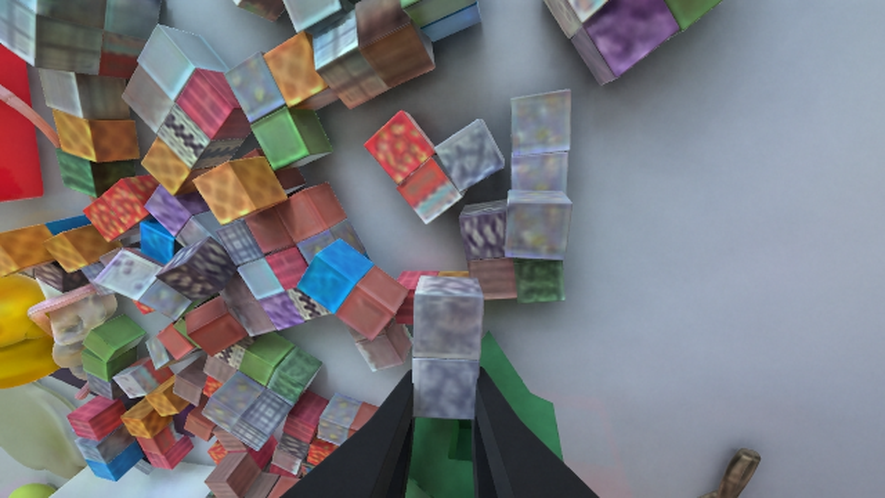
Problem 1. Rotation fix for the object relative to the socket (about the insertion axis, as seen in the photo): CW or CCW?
CW
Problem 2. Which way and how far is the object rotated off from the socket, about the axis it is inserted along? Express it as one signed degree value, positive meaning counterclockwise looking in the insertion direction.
+10°
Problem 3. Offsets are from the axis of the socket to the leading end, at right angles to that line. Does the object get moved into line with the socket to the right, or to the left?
right
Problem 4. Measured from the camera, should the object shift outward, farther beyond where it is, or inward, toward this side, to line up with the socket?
Outward
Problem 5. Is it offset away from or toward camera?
Toward
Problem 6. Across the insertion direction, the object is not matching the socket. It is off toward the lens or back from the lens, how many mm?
Toward the lens, 1.0 mm.
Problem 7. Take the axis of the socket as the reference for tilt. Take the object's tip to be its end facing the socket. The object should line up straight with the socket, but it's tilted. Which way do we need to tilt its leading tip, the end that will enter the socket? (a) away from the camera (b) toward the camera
a
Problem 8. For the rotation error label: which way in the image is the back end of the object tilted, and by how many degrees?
Right, 9°
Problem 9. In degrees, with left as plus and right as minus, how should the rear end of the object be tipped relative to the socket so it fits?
+9°
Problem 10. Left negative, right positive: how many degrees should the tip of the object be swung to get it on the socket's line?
9°
